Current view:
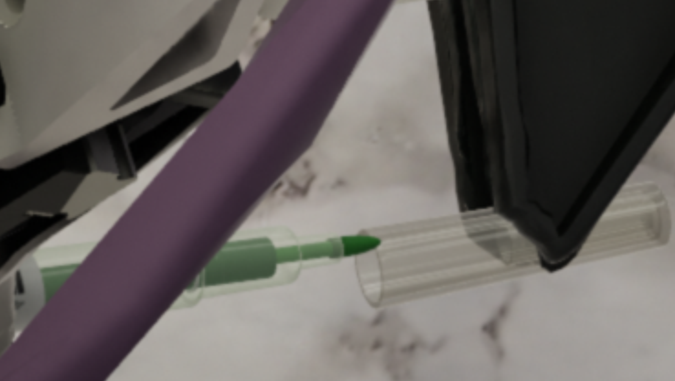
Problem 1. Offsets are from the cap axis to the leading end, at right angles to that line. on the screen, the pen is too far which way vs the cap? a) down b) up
b

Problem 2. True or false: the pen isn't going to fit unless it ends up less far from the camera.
False

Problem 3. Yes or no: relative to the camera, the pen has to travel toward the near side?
No

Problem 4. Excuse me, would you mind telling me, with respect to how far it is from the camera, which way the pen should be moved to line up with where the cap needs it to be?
Farther from the camera

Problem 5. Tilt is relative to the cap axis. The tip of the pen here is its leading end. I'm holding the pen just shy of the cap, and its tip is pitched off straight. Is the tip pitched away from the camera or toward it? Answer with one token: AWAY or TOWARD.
AWAY

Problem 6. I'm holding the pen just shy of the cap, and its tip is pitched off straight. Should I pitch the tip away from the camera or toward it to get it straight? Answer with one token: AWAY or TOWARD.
TOWARD

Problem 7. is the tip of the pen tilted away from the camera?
yes

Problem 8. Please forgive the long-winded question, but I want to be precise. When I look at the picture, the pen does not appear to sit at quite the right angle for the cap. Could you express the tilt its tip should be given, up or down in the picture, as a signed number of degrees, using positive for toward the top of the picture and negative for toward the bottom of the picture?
+3°

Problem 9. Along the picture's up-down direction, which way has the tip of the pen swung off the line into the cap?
Downward
